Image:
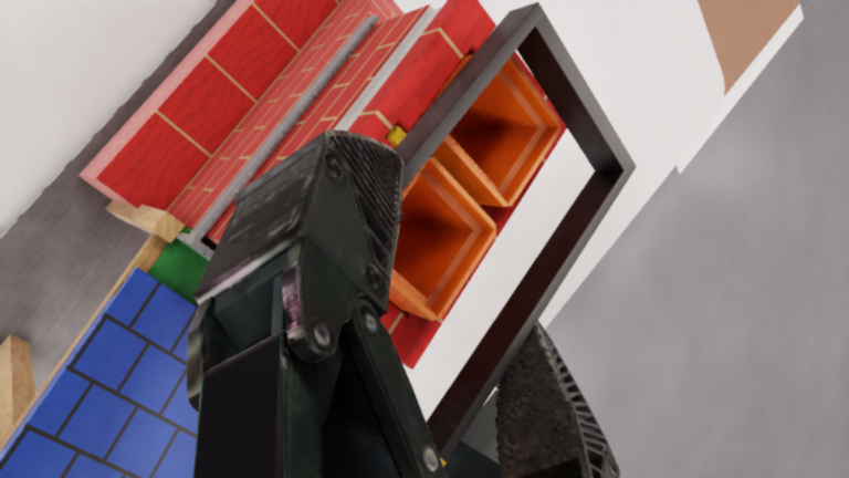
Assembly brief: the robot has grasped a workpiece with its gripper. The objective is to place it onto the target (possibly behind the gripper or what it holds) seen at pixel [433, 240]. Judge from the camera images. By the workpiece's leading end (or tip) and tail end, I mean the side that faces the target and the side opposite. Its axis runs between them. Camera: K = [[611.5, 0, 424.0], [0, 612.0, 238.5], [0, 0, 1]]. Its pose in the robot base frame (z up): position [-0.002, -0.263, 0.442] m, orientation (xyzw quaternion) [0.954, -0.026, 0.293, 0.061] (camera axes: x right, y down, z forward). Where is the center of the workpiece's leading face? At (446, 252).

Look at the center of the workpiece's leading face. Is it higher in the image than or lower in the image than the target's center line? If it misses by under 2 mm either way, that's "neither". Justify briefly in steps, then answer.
Leading end at (446, 252), target at (433, 240)
Gap along the axis ≈ 2.3 mm
Pushed straight on, it lands at (442, 251)
Its miss has a component of 9.6 px toward the bottom of the picture
Scale that way ≈ 2.99 px/mm
Offset = 9.6 / 2.99 = 3.2 mm
Final answer: lower
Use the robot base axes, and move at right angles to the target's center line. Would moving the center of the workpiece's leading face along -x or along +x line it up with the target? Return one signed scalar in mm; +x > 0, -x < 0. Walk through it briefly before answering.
Move toward the bottom of the picture ≈ -3.2 mm, along [-0.24, -0.97, 0.00]
Move to the far side ≈ -4.5 mm, along [0.97, -0.24, 0.00]
x: -3.2 × -0.24 + -4.5 × 0.97 = -3.6 mm
Final answer: -3.6
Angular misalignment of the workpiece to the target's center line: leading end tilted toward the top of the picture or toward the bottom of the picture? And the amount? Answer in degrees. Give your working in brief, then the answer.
Leading end at (446, 252)
10 mm back along its center line: (465, 255)
If it were straight, that would be at (465, 256)
The difference has a component of 0.6 px toward the top of the picture
At about 3.13 px/mm, that's 0.6 / 3.13 = 0.2 mm
Its tail end leans asin(0.2 / 10) = 1° that way, so its leading end points toward the bottom of the picture
Final answer: down, 1°
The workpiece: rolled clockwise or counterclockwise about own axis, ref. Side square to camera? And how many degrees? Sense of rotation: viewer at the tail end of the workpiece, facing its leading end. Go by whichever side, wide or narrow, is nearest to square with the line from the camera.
clockwise, 33°
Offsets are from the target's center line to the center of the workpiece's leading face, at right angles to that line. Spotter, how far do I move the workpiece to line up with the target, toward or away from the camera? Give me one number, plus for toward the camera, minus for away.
+4.5 mm
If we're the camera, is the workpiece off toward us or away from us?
away from us
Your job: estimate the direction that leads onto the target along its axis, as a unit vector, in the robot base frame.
[0.00, 0.00, -1.00]
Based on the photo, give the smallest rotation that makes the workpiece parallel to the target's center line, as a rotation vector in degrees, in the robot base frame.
[1, -1, 0]
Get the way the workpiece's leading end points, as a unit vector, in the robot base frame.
[-0.01, -0.02, -1.00]
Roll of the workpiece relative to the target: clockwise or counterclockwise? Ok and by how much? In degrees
clockwise, 4°
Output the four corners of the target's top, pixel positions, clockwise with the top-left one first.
(428, 148), (502, 228), (438, 327), (352, 254)
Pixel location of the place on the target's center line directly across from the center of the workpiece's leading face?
(437, 240)
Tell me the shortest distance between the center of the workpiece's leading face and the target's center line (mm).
5.6 mm
